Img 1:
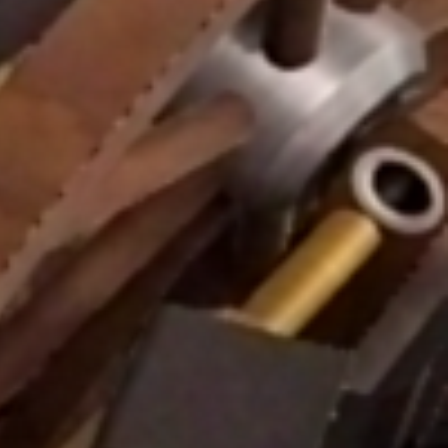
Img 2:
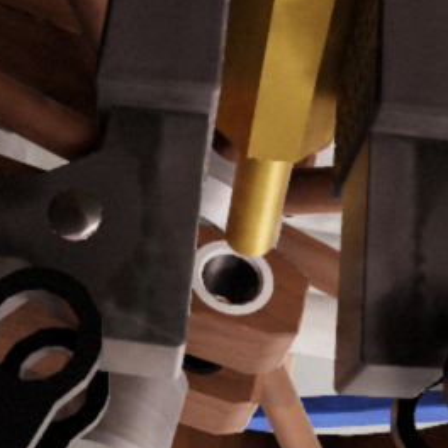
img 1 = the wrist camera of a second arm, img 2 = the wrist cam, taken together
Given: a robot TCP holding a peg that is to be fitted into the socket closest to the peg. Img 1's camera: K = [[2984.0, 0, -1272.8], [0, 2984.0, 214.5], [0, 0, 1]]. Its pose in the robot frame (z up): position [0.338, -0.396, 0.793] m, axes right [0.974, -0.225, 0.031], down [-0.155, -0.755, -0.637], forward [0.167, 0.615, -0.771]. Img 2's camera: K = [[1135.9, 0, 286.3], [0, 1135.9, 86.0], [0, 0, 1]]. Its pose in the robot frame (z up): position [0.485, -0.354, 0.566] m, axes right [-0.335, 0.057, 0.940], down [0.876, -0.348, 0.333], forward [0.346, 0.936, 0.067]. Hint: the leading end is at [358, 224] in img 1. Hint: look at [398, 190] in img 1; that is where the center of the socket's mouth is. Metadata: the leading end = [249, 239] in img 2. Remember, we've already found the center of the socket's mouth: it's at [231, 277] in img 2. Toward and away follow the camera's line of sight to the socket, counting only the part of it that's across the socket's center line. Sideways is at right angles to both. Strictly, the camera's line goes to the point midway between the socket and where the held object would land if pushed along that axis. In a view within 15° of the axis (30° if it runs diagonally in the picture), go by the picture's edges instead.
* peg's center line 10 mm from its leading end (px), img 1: [300, 286]
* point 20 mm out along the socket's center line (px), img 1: [273, 286]
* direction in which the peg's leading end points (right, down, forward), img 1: [0.74, -0.59, 0.33]
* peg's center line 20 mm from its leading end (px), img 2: [274, 115]
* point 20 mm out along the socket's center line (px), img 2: [280, 154]
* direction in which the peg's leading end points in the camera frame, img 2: [-0.13, 0.64, 0.76]
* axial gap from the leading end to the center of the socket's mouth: 7 mm
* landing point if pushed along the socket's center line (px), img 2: [232, 280]
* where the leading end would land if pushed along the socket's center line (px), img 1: [402, 190]
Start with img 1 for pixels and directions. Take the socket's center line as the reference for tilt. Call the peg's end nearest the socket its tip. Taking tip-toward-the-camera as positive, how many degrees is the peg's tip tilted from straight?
5 degrees
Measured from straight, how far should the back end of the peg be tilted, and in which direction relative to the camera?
5°, toward the camera
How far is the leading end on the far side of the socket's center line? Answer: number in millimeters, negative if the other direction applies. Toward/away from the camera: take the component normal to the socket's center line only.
0
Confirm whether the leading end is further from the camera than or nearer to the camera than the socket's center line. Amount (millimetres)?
0 mm
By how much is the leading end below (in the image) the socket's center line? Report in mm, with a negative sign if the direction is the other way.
0
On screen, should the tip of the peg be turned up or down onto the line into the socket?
down
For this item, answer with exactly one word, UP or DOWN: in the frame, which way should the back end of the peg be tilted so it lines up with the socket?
UP
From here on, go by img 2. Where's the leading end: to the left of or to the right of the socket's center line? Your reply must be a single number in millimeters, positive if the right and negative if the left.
0
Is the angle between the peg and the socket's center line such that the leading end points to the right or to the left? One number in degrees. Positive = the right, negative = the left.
6
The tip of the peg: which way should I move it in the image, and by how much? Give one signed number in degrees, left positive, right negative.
6°
